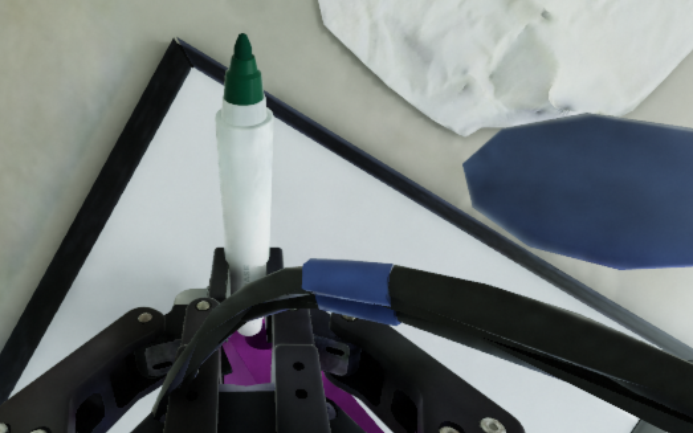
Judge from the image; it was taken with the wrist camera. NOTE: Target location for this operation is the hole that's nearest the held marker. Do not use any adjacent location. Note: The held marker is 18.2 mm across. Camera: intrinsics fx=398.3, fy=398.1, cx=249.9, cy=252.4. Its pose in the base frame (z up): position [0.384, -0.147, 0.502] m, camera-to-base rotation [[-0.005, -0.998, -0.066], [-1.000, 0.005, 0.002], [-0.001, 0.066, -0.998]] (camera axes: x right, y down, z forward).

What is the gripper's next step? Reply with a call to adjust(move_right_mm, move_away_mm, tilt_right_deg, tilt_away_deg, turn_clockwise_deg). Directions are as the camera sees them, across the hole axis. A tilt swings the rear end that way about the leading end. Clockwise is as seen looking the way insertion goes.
adjust(7.5, -4.1, 0, 16, 0)
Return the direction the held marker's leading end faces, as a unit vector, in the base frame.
[-0.74, 0.00, -0.68]
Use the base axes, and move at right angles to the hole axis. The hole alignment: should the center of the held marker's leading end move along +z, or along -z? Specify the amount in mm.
4 mm +z
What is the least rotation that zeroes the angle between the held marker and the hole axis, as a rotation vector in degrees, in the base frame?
[0, 16, 0]
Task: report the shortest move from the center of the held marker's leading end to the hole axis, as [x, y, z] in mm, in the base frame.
[-1.8, -7.4, 3.7]
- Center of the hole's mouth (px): [263, 336]
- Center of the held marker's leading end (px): [248, 325]
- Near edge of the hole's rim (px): [263, 349]
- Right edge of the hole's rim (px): [282, 336]
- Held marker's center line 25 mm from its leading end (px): [247, 295]
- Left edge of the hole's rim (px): [244, 336]
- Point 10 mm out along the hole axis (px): [263, 320]
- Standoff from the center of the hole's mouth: 3 mm
